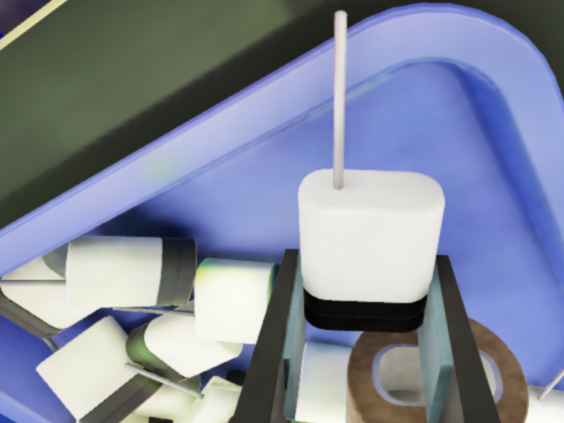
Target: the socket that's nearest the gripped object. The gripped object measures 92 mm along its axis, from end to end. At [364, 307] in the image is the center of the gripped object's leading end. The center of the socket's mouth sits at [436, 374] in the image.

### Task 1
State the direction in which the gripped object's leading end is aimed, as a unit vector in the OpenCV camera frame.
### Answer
[-0.04, 0.82, 0.57]
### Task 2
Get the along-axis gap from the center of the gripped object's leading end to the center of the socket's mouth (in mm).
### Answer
27.6 mm
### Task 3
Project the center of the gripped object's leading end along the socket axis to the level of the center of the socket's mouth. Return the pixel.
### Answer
[360, 360]
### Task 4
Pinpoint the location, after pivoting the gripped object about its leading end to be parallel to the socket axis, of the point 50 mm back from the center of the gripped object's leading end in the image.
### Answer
[372, 177]
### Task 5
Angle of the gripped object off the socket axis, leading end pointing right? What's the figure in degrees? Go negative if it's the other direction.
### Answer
0.0
